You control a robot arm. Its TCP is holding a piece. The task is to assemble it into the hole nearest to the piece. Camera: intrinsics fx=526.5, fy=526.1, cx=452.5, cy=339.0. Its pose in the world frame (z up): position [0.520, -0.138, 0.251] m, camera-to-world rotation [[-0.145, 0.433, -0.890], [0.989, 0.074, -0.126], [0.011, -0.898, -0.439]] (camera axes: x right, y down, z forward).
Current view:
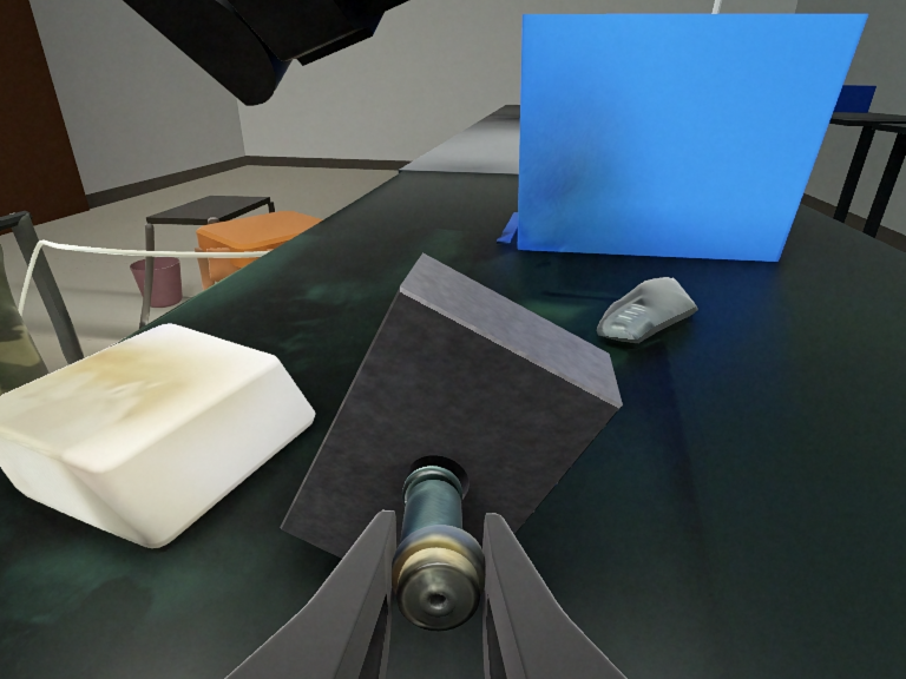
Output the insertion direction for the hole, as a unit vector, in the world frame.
[-1.00, 0.00, 0.00]
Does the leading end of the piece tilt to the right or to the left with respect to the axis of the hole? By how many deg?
Left, 7°
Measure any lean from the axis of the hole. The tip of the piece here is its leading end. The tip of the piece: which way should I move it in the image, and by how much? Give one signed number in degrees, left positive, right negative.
-7°
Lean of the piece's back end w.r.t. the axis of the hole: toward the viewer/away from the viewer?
Toward
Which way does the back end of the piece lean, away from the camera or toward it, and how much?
Toward the camera, 12 degrees.
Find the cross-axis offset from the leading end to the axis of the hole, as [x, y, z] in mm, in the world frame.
[0.0, 0.2, -2.5]
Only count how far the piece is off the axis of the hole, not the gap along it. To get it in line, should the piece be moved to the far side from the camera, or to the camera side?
To the far side from the camera, 2.4 mm.
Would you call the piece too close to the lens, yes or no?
Yes
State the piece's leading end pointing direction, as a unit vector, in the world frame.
[-0.97, -0.15, -0.17]
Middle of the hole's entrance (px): x=438, y=481
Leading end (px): x=432, y=491
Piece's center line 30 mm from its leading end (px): x=428, y=581
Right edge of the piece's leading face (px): x=461, y=497
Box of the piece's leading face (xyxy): [402, 465, 462, 517]
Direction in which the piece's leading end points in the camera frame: [-0.01, -0.28, 0.96]
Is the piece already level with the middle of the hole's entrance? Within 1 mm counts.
No
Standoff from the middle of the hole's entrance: 6.6 mm
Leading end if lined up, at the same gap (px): x=433, y=499
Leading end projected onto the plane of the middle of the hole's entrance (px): x=437, y=473
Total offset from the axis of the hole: 2.5 mm
